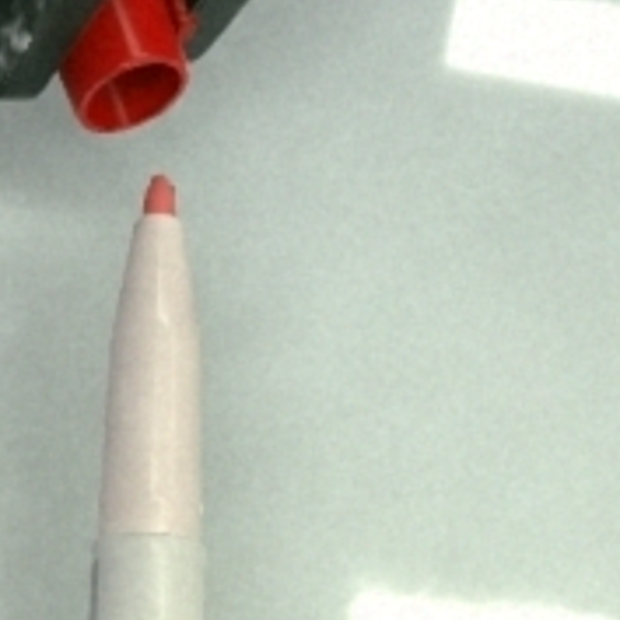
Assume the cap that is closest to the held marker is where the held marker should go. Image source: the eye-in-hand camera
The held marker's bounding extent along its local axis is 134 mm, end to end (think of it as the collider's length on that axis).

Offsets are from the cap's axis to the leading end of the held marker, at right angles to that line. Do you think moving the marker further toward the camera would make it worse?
No
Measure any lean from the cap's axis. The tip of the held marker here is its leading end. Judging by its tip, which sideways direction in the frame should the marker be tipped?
Left
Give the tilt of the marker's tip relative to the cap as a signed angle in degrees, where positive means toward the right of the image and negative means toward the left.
+22°
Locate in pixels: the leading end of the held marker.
x=161, y=175
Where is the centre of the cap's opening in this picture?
x=133, y=96
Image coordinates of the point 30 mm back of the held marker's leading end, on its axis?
x=150, y=513
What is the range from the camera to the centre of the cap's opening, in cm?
14.7 cm
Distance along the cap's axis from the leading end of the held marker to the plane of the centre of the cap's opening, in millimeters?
5.6 mm
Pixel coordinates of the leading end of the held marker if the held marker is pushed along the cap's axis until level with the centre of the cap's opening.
x=139, y=118
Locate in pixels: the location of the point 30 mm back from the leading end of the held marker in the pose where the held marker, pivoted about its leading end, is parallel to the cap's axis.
x=280, y=487
